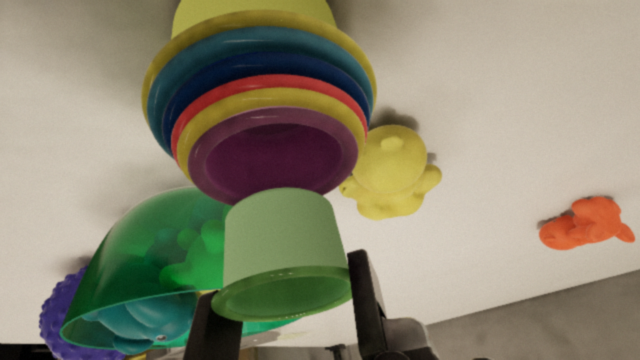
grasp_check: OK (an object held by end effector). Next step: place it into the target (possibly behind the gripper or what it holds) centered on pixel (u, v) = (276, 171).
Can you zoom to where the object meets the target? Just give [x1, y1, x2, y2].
[120, 50, 390, 320]
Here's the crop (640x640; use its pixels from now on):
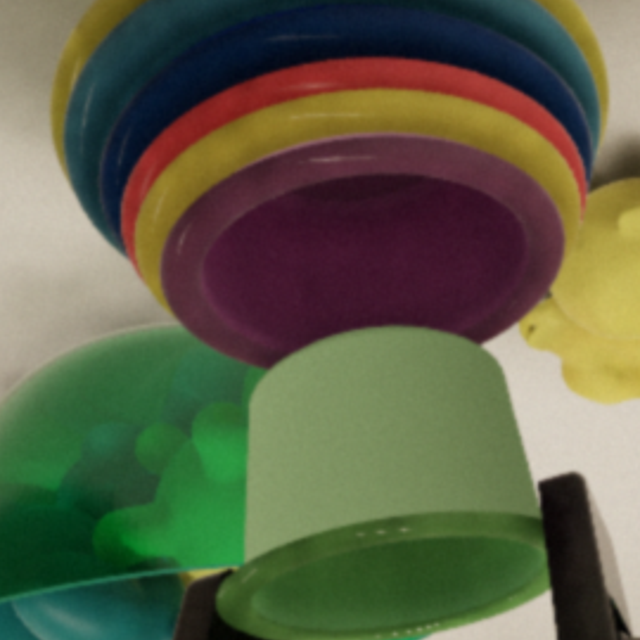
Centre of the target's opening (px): (372, 287)
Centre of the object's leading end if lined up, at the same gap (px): (373, 296)
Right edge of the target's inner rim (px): (535, 267)
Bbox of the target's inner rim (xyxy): [199, 177, 535, 367]
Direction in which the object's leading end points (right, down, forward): [-0.16, -0.81, 0.56]
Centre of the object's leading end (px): (378, 388)
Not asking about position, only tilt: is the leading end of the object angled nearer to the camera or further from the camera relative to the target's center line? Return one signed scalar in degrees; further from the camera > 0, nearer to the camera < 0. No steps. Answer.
2.9
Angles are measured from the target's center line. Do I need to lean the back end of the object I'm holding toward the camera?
No.
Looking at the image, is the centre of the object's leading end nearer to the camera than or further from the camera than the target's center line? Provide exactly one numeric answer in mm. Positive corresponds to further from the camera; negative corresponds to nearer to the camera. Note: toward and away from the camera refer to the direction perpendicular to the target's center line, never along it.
30.1
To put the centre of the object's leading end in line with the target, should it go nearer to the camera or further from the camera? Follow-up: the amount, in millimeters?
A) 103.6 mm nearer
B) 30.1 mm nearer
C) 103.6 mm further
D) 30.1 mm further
B
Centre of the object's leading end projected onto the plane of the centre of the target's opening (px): (377, 380)
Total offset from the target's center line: 30.1 mm
